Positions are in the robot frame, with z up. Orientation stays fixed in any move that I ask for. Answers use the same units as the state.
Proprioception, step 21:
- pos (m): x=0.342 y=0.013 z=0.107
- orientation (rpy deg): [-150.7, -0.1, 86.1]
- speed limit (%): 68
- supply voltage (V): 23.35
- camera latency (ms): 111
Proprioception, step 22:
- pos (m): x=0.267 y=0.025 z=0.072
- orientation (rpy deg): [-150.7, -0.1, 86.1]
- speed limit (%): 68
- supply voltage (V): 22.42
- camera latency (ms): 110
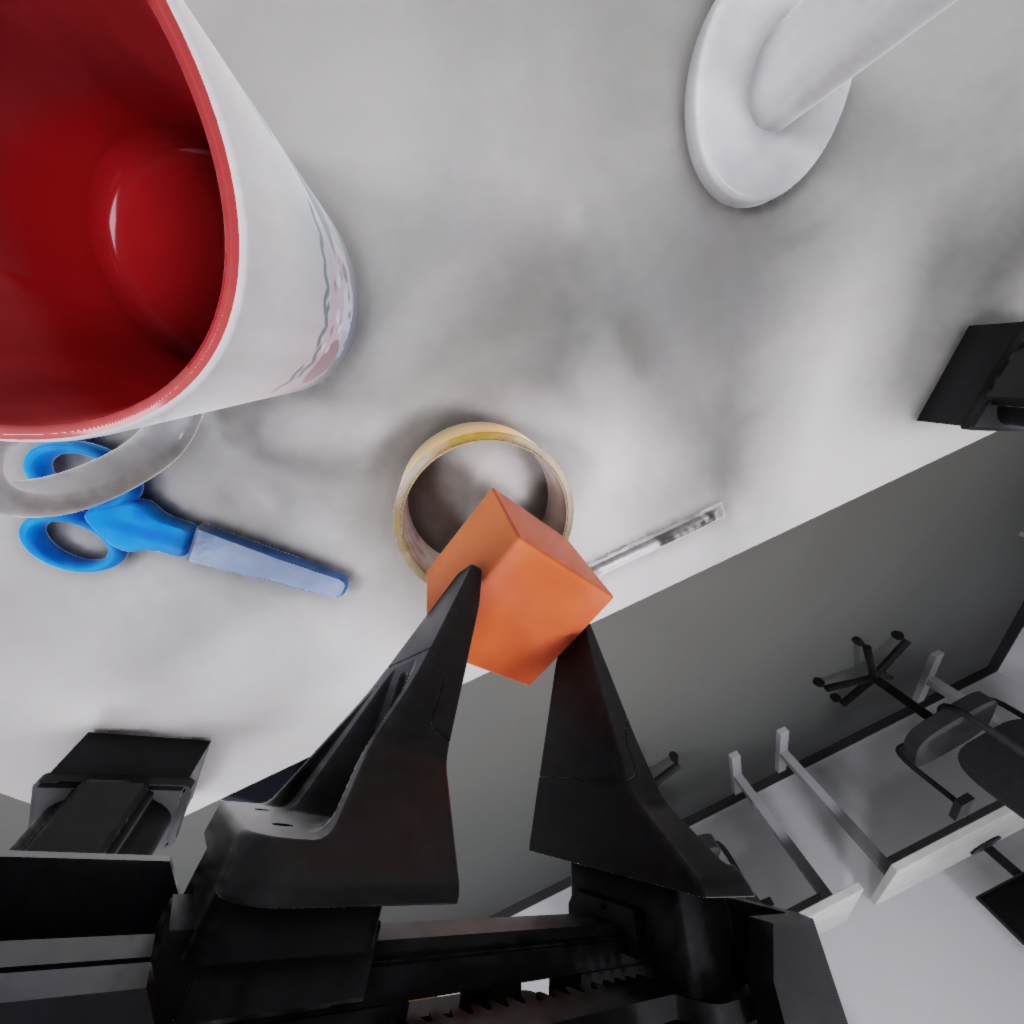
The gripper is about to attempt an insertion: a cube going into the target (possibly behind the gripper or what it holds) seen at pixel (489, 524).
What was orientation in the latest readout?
[-150.7, -0.1, 86.1]
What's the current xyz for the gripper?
x=0.267 y=0.025 z=0.072
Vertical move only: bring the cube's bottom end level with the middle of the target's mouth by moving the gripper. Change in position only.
x=0.000 y=0.000 z=-0.003
